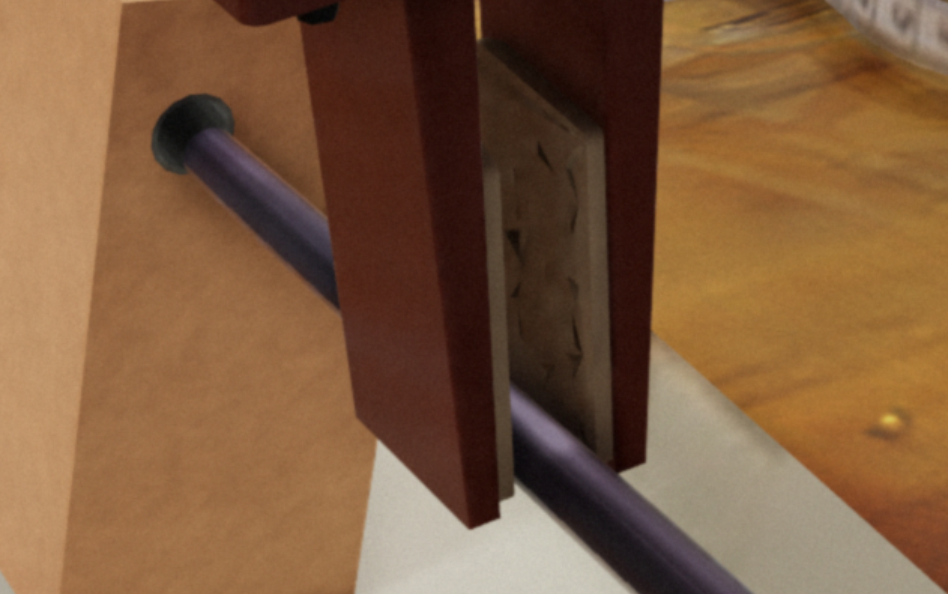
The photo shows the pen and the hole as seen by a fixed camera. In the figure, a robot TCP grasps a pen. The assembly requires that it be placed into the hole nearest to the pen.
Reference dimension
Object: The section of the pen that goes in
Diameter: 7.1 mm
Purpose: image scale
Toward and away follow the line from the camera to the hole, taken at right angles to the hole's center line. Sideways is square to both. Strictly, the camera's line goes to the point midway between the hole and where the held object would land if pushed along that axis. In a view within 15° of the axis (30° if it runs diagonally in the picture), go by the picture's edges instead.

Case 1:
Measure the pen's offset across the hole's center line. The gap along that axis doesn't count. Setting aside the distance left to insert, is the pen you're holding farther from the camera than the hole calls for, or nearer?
Farther
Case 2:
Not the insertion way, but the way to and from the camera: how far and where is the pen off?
2 mm too far from the camera
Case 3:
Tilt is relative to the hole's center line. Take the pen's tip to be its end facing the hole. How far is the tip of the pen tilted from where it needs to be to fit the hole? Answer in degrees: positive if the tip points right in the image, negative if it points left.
-4°
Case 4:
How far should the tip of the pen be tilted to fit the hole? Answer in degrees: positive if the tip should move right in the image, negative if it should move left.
+4°
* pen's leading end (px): (204, 149)
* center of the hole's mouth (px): (193, 134)
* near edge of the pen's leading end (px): (189, 132)
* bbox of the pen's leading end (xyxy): [178, 123, 230, 175]
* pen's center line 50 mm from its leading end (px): (419, 346)
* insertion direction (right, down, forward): [-0.42, -0.47, 0.77]
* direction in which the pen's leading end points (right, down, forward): [-0.48, -0.43, 0.77]
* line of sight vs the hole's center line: 37 degrees
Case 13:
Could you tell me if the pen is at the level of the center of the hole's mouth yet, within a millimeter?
yes
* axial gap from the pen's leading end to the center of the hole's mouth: 1 mm
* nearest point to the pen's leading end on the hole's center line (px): (195, 136)
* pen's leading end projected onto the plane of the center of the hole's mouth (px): (202, 147)
